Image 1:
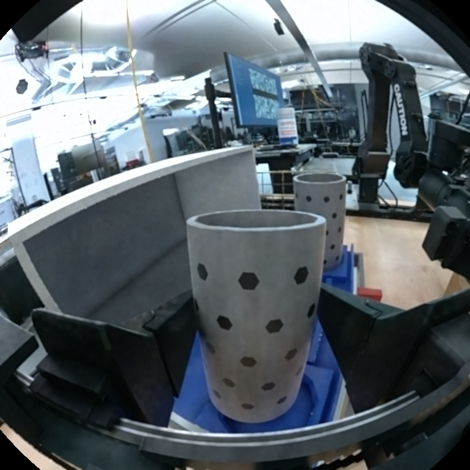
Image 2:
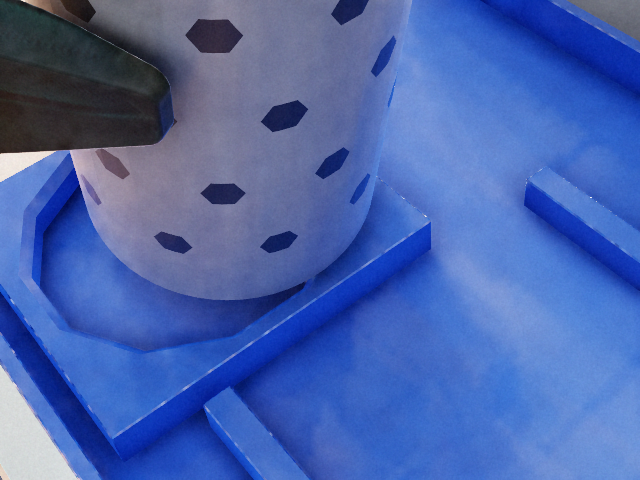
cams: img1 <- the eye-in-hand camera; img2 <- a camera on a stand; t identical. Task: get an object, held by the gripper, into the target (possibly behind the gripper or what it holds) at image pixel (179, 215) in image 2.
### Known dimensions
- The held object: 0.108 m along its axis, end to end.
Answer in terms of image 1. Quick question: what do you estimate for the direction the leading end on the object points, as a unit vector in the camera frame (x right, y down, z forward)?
[0.03, 0.98, 0.22]
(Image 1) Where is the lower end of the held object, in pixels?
[253, 385]
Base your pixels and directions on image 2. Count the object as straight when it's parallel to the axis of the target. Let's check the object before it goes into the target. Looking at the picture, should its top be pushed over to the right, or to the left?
Left
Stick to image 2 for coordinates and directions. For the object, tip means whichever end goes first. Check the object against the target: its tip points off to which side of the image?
Left
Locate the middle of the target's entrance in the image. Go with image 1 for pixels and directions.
[267, 401]
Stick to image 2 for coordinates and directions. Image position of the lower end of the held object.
[230, 169]
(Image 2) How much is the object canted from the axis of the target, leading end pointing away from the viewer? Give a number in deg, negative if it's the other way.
14
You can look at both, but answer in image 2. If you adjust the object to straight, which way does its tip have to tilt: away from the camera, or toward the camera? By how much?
Toward the camera, 14 degrees
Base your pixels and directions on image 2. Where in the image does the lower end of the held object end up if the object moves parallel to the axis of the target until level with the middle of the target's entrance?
[237, 200]
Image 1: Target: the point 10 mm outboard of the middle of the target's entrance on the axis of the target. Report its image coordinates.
[266, 396]
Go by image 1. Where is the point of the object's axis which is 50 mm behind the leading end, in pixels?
[255, 329]
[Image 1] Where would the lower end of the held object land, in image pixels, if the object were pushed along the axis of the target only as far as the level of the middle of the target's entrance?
[254, 390]
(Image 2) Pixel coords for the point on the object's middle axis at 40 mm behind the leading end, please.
[224, 36]
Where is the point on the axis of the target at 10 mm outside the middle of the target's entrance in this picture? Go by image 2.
[169, 181]
